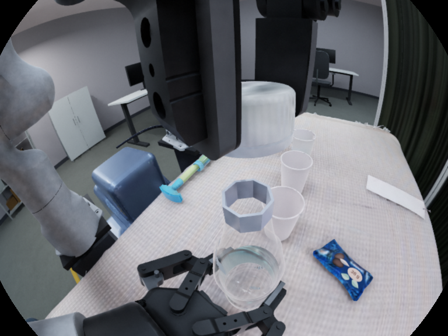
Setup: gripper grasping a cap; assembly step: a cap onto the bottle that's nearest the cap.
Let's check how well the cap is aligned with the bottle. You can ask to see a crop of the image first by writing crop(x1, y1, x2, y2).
crop(150, 30, 370, 250)
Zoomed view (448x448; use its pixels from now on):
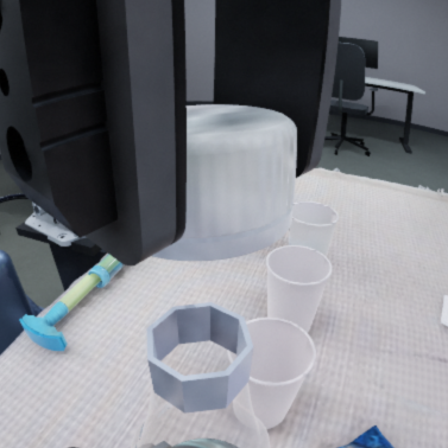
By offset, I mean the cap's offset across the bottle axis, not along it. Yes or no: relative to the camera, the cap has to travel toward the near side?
No
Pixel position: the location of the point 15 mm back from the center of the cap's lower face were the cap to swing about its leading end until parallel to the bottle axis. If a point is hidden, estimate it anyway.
[195, 129]
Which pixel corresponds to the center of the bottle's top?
[198, 337]
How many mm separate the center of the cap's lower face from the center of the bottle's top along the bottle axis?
33.2 mm
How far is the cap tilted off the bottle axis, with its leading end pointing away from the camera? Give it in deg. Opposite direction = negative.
-1.3
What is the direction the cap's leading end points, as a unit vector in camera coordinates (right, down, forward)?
[0.12, 0.81, 0.58]
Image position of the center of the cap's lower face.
[201, 213]
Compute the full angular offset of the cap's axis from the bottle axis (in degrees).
1.4°
